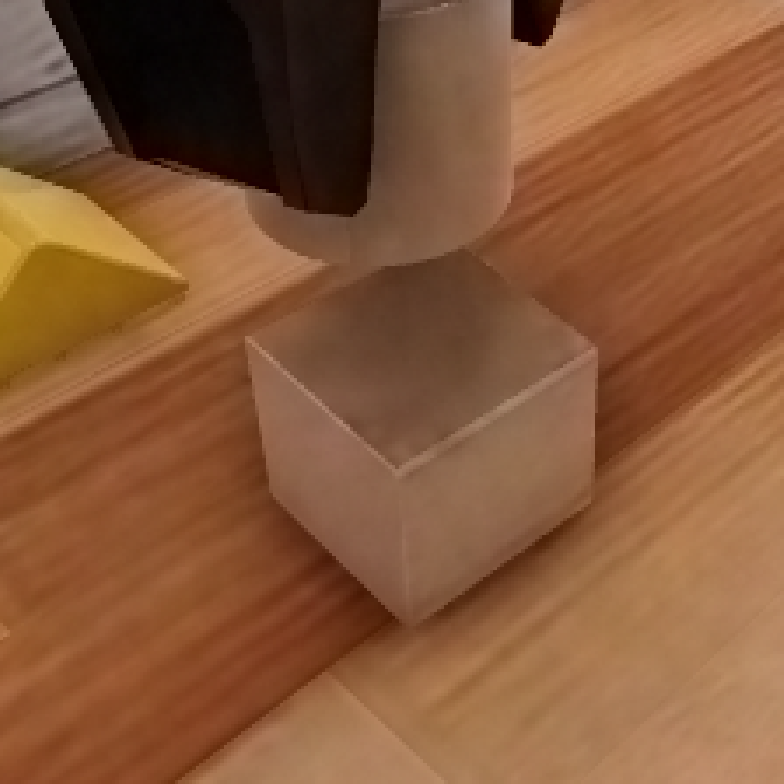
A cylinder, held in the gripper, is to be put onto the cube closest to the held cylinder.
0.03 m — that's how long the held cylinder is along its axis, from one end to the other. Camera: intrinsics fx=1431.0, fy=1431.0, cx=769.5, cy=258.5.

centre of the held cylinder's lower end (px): (381, 186)
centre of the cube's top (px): (423, 339)
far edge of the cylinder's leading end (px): (377, 114)
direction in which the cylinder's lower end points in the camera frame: [-0.11, 0.77, 0.63]
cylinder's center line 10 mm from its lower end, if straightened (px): (376, 111)
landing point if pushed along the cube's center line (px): (392, 315)
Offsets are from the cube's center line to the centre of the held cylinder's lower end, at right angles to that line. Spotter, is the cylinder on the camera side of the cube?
No
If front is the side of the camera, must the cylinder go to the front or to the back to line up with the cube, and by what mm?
To the front, 4.7 mm.
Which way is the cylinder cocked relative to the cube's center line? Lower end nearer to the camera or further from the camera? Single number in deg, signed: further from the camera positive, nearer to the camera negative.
-1
